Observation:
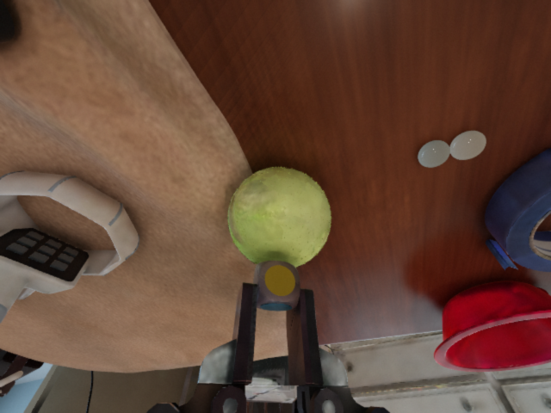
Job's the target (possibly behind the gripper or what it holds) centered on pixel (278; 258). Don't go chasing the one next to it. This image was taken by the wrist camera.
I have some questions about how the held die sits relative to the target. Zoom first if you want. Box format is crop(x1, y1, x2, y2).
crop(220, 220, 320, 320)
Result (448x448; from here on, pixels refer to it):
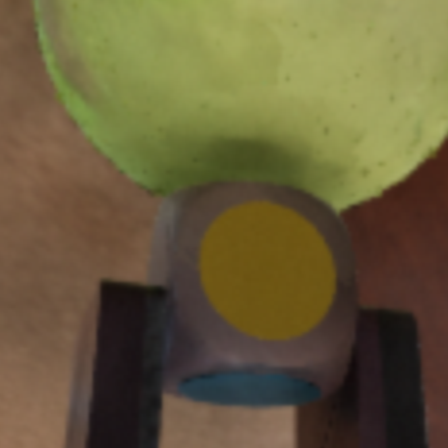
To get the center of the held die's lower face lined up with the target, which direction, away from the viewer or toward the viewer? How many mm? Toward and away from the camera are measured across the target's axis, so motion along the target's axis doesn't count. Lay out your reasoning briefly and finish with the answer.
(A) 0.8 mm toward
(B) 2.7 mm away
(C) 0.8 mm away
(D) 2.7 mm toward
Leading end at [244, 210], target at [260, 172]
Gap along the axis ≈ 7.5 mm
Pushed straight on, it lands at [245, 158]
Its miss has a component of 14.3 px toward the viewer
Scale that way ≈ 5.25 px/mm
Offset = 14.3 / 5.25 = 2.7 mm
Final answer: B
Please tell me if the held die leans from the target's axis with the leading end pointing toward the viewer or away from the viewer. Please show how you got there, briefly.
If it were straight, the held die would be seen about 54° from end-on
It's seen about 69° from end-on
Its back end leans 69 - 54 = 15° away from the viewer, so its leading end points toward the viewer
Final answer: toward
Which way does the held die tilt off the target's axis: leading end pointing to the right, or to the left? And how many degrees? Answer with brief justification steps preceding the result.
Leading end at [244, 210]
10 mm back along its center line: [242, 298]
If it were straight, that would be at [242, 287]
The difference has a component of 0.4 px to the right
At about 9.24 px/mm, that's 0.4 / 9.24 = 0.0 mm
Its back end leans asin(0.0 / 10) = 0° that way
Final answer: 0°
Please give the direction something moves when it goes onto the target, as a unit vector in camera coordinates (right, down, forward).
[0.02, -0.65, 0.76]
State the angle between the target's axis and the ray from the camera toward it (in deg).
52
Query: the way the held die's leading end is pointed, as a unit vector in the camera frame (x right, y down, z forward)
[0.02, -0.82, 0.57]
